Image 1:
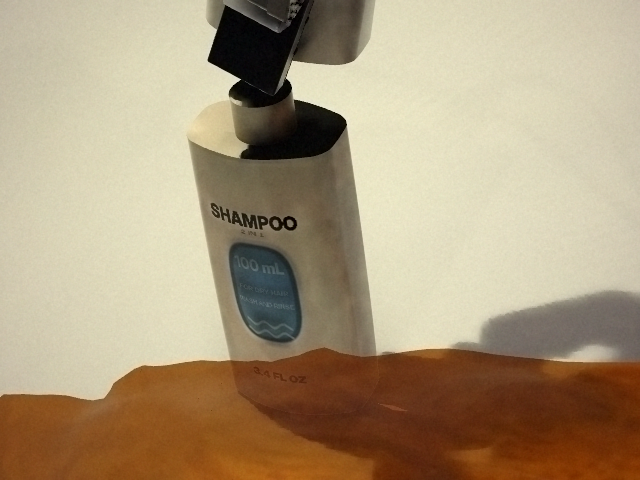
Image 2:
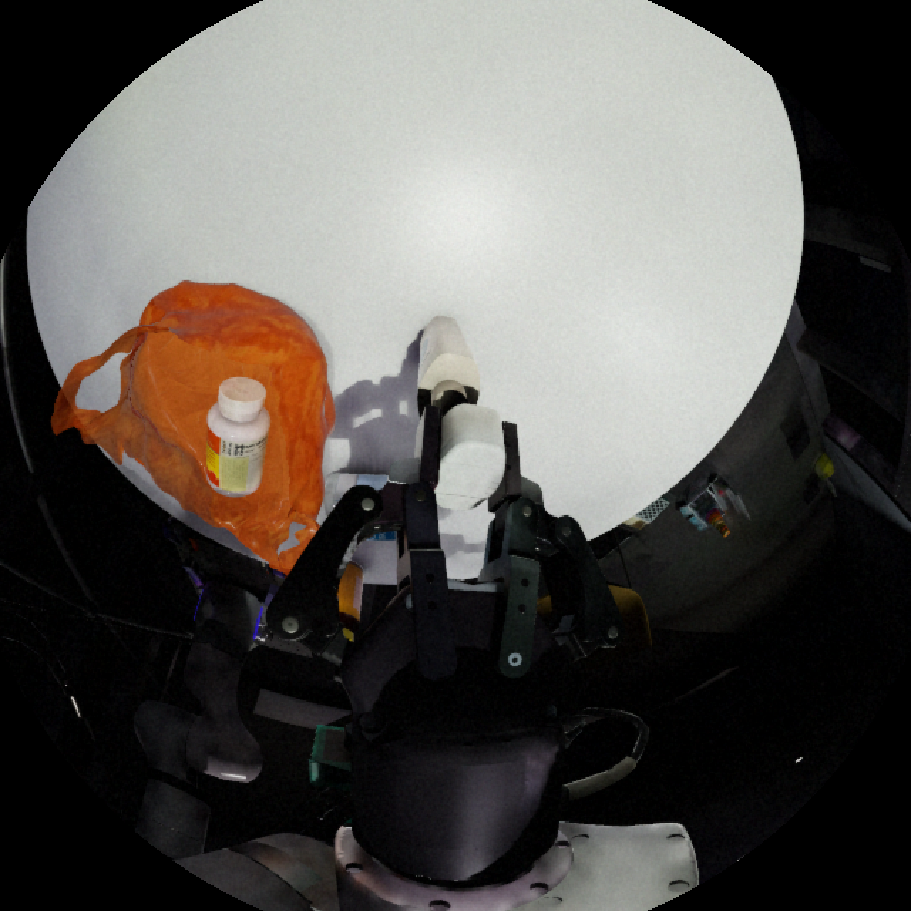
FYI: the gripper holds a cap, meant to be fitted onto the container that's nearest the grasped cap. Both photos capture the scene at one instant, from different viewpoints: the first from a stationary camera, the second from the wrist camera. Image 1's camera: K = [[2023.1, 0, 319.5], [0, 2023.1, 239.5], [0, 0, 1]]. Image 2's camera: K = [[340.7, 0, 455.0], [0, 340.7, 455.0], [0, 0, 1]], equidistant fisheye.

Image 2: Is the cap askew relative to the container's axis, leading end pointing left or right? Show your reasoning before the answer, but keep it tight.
Leading end at (464, 442)
20 mm back along its center line: (466, 476)
If it were straight, that would be at (470, 468)
The difference has a component of 4.6 px left
At about 2.39 px/mm, that's 4.6 / 2.39 = 1.9 mm
Its tail end leans asin(1.9 / 20) = 5° that way, so its leading end points right
Answer: right

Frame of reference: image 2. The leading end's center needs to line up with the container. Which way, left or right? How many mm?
left, 3.8 mm

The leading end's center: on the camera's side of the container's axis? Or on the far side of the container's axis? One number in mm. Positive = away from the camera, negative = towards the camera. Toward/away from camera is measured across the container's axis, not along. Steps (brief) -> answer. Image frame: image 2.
Image 2: leading end at (464, 442), container at (450, 406)
Image 1: leading end at (288, 25), container at (259, 90)
Let g be the gap along the axis, d the offset away from image 2's camera, and s the offset to the right in image 2
s ≈ 3.8 mm
In image 2 it looks 17.2 mm out along the axis: 0.46 g + 0.89 d - 0.02 s = 17.2
In image 1 it looks 16.5 mm out along the axis: 0.85 g - 0.05 d + 0.52 s = 16.5
Solving: g = 17.7 mm, d = 10.3 mm
Answer: 10.3

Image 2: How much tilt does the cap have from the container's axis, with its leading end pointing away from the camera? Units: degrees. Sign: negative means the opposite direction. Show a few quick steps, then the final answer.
If it were straight, the cap would be seen about 34° from end-on
It's seen about 46° from end-on
Its tail end leans 46 - 34 = 12° away from the camera, so its leading end points towards the camera
Answer: -12
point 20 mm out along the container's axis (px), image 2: (453, 427)
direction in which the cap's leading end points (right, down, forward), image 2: [-0.02, -0.75, 0.66]
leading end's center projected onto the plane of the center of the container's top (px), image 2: (461, 423)
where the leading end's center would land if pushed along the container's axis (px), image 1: (296, 79)

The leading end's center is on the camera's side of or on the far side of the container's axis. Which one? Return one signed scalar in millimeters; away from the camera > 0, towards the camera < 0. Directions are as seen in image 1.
2.9

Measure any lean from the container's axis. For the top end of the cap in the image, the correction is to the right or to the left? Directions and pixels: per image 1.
left

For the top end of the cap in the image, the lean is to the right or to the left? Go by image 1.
right
